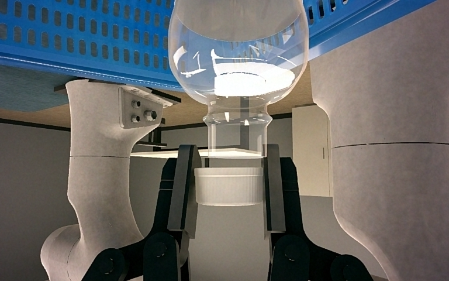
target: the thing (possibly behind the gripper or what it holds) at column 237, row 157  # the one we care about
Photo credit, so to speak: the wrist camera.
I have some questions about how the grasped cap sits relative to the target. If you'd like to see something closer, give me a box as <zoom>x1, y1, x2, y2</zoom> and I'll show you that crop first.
<zoom>170, 120, 310, 260</zoom>
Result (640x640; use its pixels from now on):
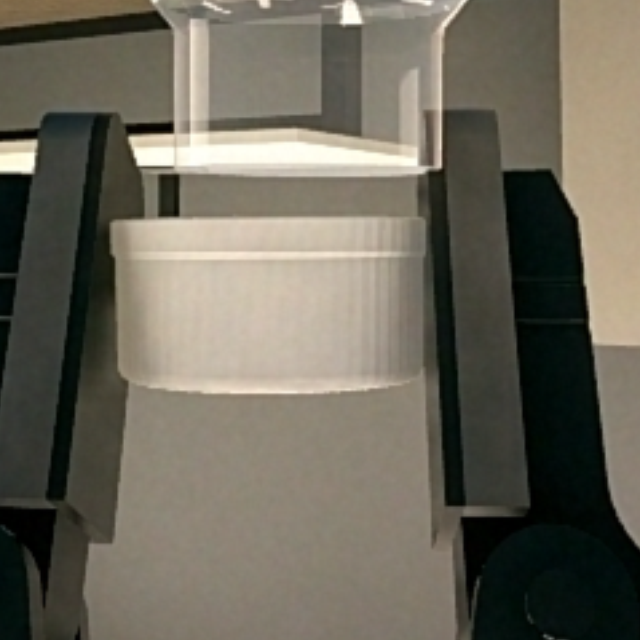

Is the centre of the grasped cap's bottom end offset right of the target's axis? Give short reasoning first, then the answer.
Leading end at (269,220), target at (307,170)
Gap along the axis ≈ 4.6 mm
Pushed straight on, it lands at (269,172)
Its miss has a component of 37.6 px left
Scale that way ≈ 10.53 px/mm
Offset = 37.6 / 10.53 = 3.6 mm
=> no
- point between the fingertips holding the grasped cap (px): (271,205)
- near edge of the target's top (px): (309,161)
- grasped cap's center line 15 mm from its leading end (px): (270,378)
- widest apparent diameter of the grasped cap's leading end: 316 px
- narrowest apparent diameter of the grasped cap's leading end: 8 px
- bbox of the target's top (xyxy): [173, 162, 441, 176]
